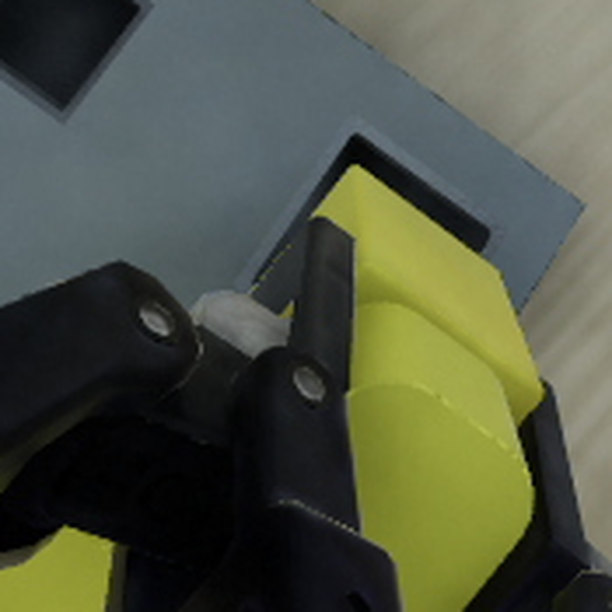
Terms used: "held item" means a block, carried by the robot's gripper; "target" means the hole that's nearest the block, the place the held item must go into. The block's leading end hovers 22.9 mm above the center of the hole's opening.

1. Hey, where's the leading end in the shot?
(369, 292)
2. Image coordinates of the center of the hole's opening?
(374, 257)
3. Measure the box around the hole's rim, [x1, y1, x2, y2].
[249, 130, 493, 388]
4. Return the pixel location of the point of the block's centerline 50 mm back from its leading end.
(392, 470)
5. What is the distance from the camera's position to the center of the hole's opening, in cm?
23.6 cm
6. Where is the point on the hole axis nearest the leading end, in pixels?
(398, 277)
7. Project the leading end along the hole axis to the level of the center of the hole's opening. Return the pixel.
(347, 270)
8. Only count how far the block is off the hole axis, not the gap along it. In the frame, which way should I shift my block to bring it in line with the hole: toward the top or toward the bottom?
top
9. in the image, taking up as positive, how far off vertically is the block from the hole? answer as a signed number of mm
-2 mm
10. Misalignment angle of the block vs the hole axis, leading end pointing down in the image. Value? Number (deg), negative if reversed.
-15
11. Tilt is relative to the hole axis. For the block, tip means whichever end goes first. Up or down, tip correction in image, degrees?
Down 15°
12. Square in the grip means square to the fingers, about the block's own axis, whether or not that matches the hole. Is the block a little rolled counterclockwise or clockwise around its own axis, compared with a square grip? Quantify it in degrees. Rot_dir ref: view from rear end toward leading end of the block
0°
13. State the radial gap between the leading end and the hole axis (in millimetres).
5 mm
